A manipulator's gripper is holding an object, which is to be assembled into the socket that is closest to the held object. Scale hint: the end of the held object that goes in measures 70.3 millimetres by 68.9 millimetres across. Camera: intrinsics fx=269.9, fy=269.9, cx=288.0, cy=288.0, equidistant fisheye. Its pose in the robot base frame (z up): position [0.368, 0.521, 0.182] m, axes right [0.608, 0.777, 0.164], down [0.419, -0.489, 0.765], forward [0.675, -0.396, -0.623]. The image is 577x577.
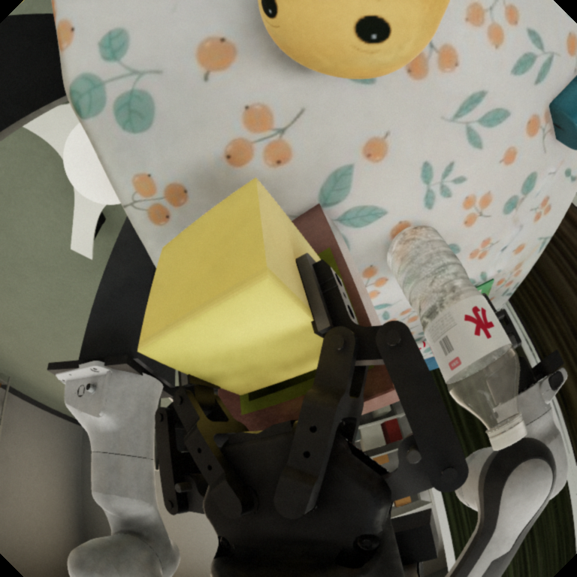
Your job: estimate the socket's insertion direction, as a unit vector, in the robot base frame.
[1.00, -0.06, 0.00]
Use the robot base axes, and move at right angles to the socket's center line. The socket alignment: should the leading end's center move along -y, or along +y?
-y
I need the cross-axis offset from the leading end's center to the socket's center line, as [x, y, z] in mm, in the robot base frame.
[-0.2, -3.7, -3.1]
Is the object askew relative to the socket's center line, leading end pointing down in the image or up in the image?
down
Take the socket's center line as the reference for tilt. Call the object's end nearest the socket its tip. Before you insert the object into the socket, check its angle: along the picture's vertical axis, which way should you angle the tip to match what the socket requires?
Up
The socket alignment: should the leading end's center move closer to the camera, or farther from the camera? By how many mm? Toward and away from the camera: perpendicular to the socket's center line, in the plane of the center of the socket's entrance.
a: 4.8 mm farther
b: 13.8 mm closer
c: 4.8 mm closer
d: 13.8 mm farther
a
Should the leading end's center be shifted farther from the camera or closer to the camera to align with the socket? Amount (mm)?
4.8 mm farther
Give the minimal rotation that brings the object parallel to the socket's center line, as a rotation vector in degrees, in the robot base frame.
[0, 3, 3]
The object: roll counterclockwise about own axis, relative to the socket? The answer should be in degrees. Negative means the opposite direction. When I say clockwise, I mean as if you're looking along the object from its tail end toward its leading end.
0
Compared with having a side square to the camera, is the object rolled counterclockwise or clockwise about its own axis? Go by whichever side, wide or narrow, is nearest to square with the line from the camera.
clockwise
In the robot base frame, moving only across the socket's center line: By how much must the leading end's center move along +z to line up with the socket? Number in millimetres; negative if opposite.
-3.1
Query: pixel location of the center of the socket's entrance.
(287, 330)
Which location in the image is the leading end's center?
(282, 326)
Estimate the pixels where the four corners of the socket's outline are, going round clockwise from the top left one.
(240, 309), (323, 260), (356, 359), (249, 401)
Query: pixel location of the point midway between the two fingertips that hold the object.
(246, 298)
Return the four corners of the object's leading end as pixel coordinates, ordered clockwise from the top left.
(237, 305), (321, 260), (350, 355), (240, 395)
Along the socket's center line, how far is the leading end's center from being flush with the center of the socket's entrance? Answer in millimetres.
10.7 mm
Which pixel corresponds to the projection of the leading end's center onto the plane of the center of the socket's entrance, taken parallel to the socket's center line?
(292, 332)
